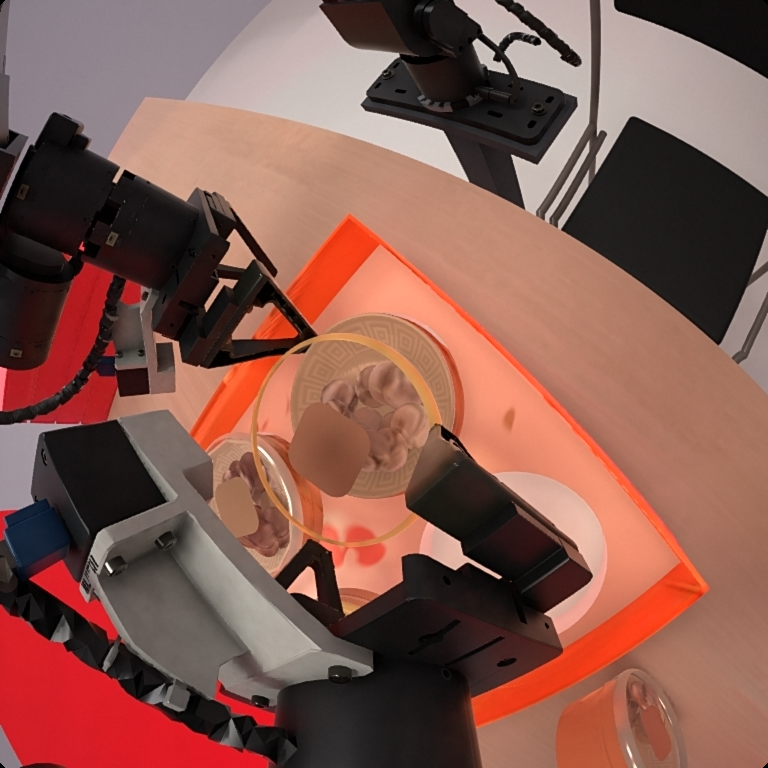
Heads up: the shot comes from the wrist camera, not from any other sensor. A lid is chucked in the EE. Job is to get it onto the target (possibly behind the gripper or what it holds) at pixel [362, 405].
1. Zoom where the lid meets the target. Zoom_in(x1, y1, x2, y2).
zoom_in(150, 250, 540, 640)
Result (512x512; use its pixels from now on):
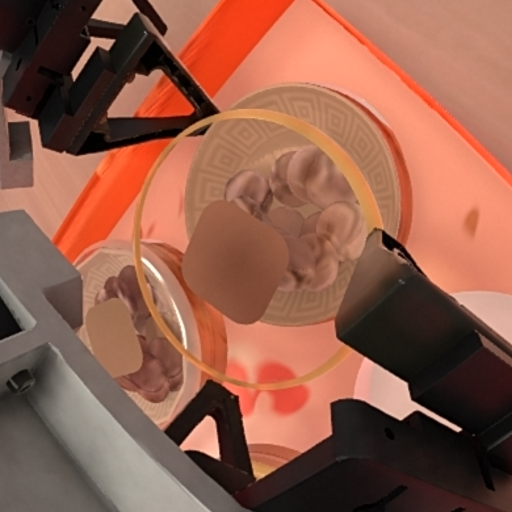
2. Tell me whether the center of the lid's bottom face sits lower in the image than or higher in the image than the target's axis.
lower
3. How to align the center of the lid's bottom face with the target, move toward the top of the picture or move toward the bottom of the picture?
up
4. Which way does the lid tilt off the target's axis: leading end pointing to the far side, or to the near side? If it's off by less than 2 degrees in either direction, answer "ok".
far side
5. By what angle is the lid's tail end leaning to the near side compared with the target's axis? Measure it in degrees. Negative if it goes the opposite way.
4
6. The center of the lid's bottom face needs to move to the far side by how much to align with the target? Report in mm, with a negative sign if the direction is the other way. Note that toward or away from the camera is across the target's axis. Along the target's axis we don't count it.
-3.4
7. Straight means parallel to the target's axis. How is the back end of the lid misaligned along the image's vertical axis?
Tilted down
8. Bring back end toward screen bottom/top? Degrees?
Toward screen top, 4°
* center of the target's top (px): [278, 203]
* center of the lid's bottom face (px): [254, 250]
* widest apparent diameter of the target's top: 244 px
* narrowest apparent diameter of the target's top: 214 px
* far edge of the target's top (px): [183, 208]
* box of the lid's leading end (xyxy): [149, 113, 389, 379]
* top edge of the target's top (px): [276, 83]
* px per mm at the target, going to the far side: 2.0
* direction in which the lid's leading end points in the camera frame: [0.38, 0.01, 0.93]
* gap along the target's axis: 15.6 mm
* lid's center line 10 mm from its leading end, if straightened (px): [240, 251]
